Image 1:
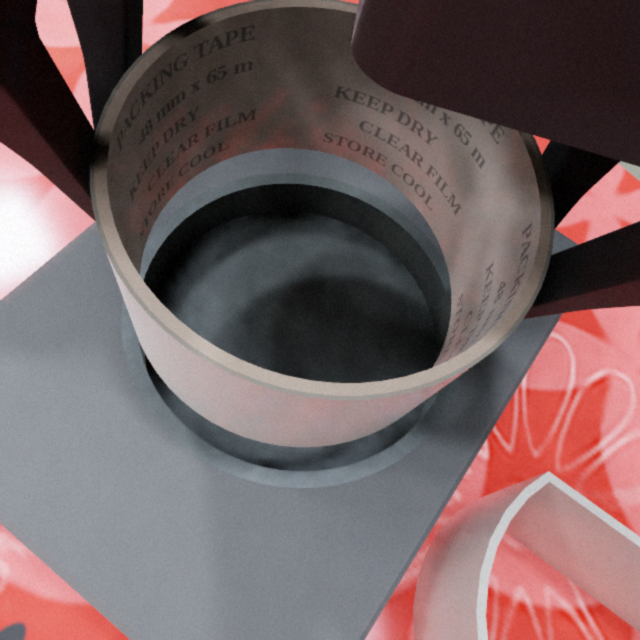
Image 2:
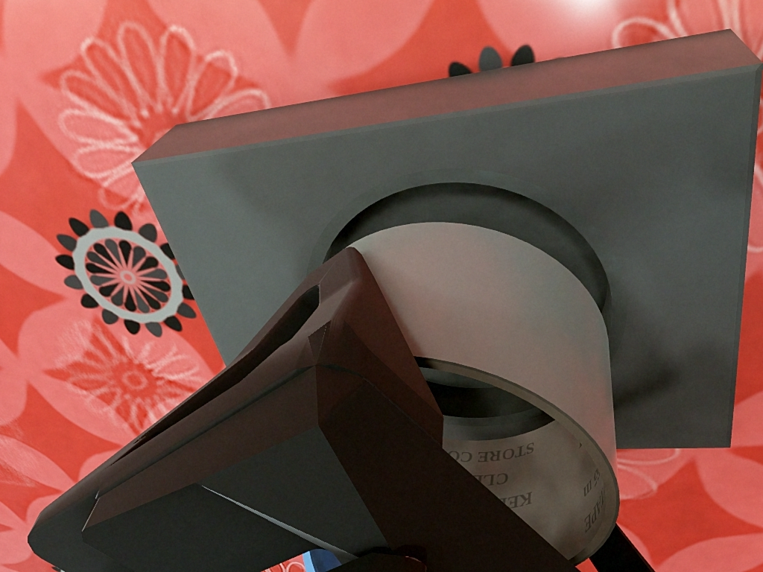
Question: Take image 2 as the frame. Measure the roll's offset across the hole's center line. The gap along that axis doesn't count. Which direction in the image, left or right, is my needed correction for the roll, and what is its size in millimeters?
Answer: Right, 1.1 mm

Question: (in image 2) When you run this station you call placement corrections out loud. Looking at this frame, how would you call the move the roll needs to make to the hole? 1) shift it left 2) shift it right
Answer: 2

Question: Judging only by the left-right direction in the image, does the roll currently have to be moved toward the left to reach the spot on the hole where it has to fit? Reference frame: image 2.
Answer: No

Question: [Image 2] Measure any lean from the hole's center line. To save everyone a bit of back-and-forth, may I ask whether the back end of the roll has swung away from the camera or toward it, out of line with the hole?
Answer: Away

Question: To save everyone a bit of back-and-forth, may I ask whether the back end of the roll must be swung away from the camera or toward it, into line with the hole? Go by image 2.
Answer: Toward

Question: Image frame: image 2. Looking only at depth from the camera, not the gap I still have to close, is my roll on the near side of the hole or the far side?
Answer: It's on the near side.
